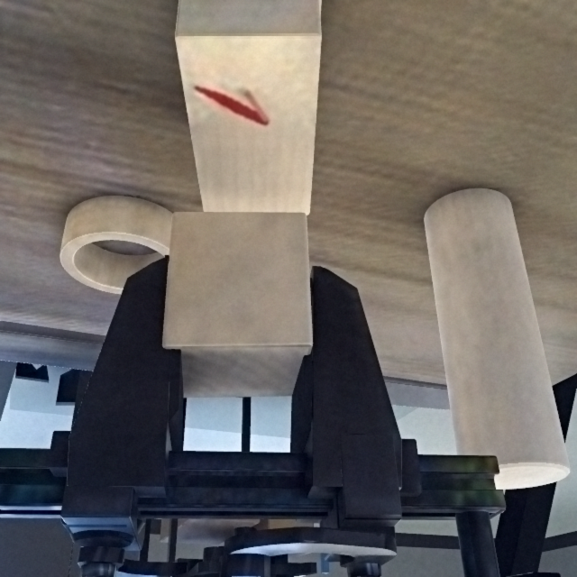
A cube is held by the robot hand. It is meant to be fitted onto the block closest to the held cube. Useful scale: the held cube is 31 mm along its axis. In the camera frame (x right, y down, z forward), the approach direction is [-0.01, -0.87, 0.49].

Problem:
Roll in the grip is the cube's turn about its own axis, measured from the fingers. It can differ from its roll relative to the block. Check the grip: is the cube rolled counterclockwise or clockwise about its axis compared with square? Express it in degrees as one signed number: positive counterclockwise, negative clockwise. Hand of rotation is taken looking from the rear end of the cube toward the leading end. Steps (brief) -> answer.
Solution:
Across its leading end, its midline runs from (176, 246) to (301, 249)
Square in the fingers, that would run from (176, 244) to (301, 251)
So it's rolled about 3° counterclockwise
Final answer: 3
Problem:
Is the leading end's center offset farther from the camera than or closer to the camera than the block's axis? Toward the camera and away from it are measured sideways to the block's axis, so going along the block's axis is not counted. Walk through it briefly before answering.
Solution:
Leading end at (239, 248), block at (253, 141)
Gap along the axis ≈ 23.2 mm
Pushed straight on, it lands at (241, 169)
Its miss has a component of 28.7 px farther from the camera
Scale that way ≈ 2.77 px/mm
Offset = 28.7 / 2.77 = 10.4 mm
Final answer: farther
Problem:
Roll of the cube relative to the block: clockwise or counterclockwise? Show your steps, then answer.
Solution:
Across its leading end, its midline runs from (176, 246) to (301, 249)
Matched to the block, that would run from (176, 248) to (301, 248)
So it's rolled about 3° clockwise
Final answer: clockwise
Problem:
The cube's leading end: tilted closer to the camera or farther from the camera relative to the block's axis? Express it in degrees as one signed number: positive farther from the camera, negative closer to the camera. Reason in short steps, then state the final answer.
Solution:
Leading end at (239, 248)
30 mm back along its center line: (235, 369)
If it were straight, that would be at (235, 369)
The difference has a component of 0.1 px farther from the camera
At about 1.85 px/mm, that's 0.1 / 1.85 = 0.1 mm
Its rear end leans asin(0.1 / 30) = 0° that way
Final answer: 0
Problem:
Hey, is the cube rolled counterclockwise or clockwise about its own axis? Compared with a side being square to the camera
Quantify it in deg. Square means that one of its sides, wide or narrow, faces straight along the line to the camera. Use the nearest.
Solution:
counterclockwise, 1°
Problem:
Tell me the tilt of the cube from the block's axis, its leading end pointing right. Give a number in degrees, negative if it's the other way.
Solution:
0
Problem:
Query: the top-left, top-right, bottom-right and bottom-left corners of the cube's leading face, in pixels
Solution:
(169, 207), (307, 211), (296, 282), (181, 279)
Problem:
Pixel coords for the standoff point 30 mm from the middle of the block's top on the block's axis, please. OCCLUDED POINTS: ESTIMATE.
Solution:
(250, 249)
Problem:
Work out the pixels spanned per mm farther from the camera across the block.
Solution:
2.9
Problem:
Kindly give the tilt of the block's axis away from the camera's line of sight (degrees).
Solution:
48°
